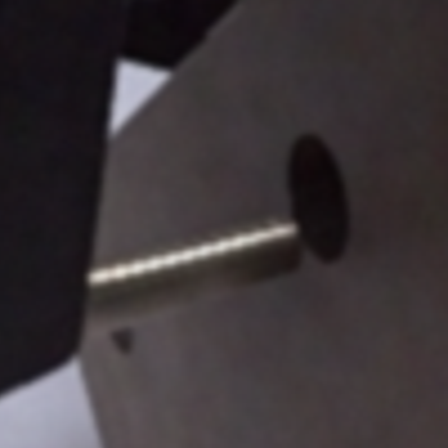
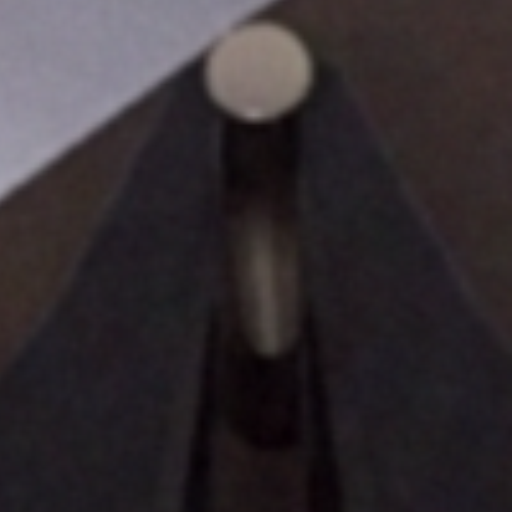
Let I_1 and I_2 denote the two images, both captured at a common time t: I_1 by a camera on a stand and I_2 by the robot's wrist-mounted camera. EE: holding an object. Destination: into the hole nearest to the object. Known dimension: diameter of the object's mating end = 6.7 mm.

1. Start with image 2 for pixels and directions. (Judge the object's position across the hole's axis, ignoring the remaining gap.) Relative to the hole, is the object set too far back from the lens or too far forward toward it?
Too far back from the lens, 3.3 mm.
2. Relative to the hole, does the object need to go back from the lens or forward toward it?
Forward toward the lens, 3.3 mm.
